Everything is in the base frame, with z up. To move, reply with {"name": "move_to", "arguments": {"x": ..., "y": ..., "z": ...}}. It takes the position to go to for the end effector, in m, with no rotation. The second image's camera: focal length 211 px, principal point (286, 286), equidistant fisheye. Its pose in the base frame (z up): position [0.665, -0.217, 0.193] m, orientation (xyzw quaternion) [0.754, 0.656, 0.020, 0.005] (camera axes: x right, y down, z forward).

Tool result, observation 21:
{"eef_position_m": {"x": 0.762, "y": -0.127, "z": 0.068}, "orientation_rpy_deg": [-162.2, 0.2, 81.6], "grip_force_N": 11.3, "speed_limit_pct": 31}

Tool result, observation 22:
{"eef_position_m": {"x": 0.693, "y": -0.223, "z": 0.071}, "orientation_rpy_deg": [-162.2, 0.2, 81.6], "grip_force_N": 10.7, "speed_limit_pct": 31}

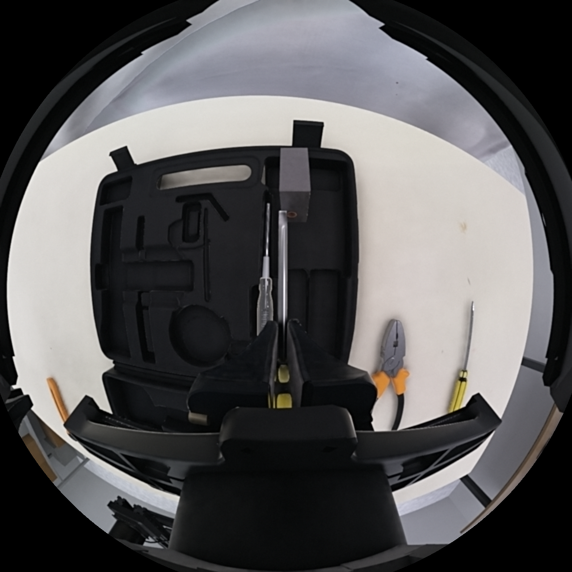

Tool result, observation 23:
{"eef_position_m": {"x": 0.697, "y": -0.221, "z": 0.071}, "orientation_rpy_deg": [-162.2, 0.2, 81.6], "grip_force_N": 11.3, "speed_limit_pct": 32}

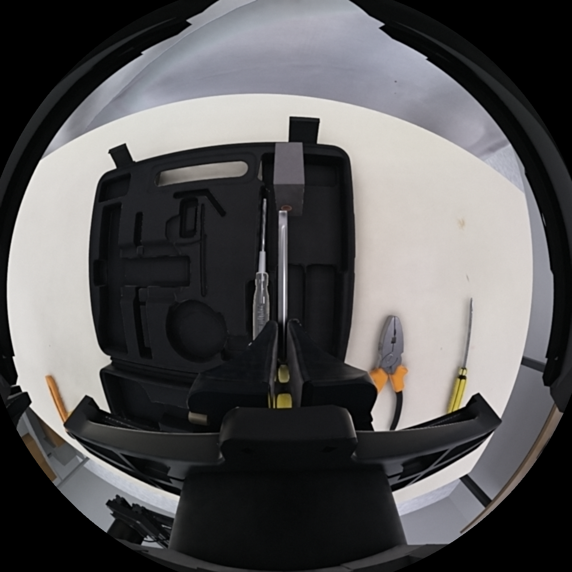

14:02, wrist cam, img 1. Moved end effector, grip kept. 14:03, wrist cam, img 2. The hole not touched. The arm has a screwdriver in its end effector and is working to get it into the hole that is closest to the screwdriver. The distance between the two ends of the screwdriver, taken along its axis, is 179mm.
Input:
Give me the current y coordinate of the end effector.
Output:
-0.221

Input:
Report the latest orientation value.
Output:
[-162.2, 0.2, 81.6]
